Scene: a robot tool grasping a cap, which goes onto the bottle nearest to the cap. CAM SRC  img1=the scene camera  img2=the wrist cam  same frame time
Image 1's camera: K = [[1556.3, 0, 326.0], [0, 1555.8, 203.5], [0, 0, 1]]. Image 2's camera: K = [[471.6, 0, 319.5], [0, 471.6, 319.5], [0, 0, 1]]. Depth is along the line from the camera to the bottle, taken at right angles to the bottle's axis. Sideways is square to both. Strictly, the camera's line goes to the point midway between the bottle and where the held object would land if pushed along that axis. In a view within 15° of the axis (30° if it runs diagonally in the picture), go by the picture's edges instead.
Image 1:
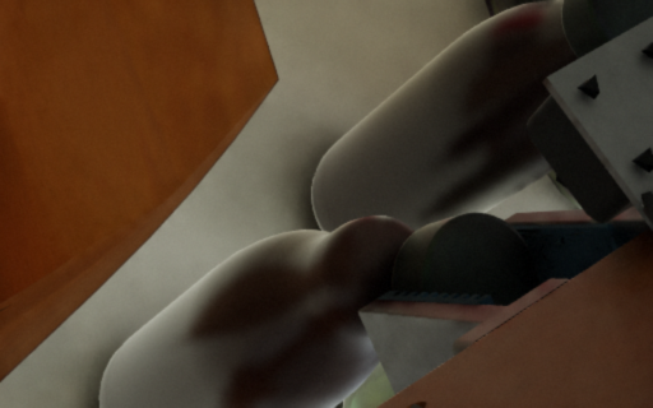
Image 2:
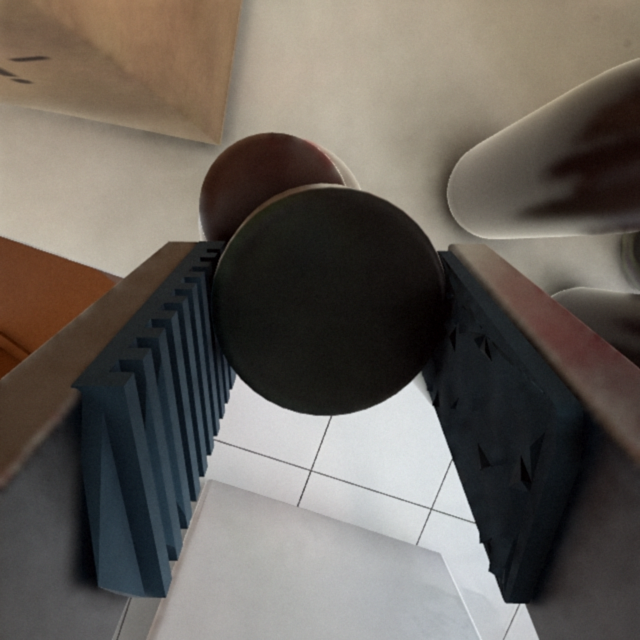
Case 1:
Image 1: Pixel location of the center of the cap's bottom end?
(448, 289)
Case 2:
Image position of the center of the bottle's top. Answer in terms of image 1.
(388, 264)
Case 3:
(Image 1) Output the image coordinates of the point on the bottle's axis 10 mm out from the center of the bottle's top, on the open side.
(406, 252)
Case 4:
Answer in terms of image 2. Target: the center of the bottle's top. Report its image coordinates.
(272, 209)
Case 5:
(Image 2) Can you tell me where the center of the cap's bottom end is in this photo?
(322, 285)
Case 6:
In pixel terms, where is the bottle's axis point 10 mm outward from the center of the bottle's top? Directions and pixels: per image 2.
(268, 203)
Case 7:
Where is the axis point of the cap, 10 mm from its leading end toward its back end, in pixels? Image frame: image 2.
(328, 302)
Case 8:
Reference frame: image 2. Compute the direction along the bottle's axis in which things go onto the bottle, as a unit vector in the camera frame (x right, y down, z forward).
[-0.04, -0.15, 0.99]
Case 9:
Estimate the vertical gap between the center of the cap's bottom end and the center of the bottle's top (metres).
0.003
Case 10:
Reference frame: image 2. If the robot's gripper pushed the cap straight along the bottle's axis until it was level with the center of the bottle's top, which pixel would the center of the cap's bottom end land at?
(321, 283)
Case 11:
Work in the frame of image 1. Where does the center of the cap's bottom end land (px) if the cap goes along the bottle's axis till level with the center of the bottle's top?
(441, 292)
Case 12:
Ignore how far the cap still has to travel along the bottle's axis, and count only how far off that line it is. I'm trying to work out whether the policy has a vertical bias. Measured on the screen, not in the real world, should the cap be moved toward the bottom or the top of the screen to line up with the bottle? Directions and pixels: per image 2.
Top
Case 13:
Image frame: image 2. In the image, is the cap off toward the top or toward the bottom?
Bottom
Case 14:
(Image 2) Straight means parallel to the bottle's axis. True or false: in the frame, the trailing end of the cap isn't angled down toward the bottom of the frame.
False
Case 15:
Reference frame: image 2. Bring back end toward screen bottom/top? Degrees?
Toward screen top, 9°
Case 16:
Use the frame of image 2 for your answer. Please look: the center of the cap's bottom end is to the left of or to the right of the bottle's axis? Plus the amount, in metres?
0.008 m right
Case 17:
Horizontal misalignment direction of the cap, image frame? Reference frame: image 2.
right
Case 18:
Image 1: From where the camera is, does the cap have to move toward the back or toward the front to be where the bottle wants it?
front
